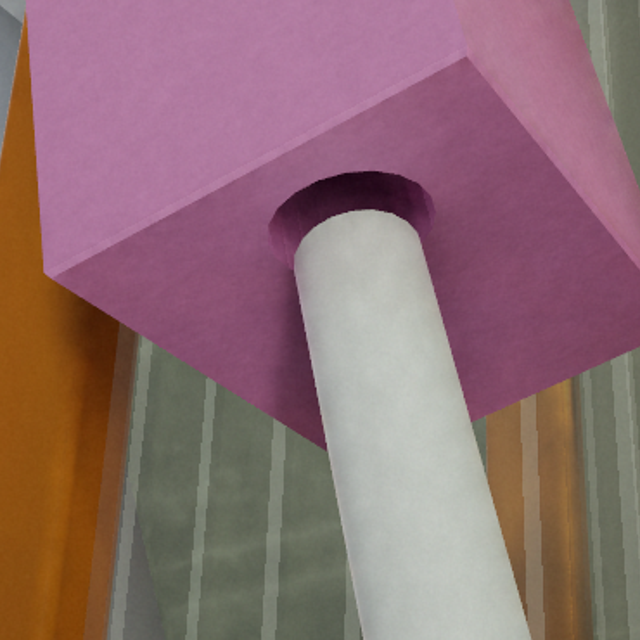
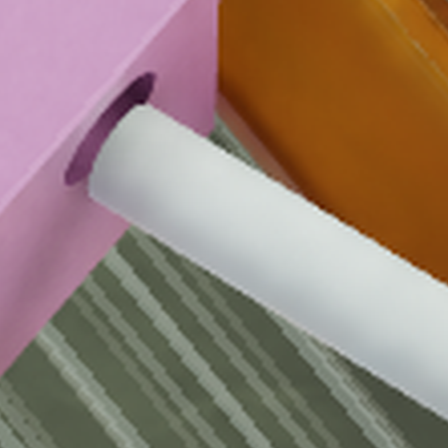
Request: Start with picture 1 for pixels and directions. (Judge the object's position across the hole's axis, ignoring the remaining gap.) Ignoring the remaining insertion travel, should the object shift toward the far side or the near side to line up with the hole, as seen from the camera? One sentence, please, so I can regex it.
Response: It should shift toward the near side.

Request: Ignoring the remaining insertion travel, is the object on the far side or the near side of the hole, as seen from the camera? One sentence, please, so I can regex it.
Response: It is on the far side.

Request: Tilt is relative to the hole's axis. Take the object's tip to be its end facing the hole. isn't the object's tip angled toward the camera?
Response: no
